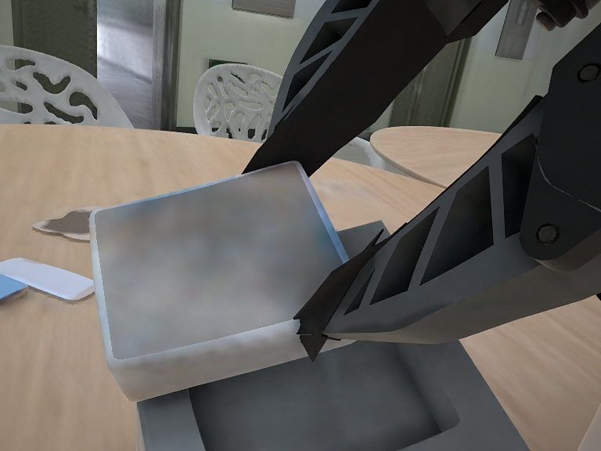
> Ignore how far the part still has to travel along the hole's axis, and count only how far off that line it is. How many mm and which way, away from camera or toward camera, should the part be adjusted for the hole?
20 mm toward the camera.
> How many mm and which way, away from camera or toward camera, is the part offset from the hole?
20 mm away from the camera.
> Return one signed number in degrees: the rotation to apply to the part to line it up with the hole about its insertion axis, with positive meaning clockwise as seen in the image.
-3.7
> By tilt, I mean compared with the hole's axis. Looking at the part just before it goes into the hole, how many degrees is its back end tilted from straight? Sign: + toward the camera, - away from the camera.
-2.3°
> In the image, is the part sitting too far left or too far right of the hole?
Left
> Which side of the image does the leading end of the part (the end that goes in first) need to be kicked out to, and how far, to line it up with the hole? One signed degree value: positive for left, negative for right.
4.8°
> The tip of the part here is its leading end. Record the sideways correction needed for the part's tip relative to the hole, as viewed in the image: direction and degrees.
Left, 4.8°
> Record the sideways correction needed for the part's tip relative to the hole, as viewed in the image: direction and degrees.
Left, 4.8°
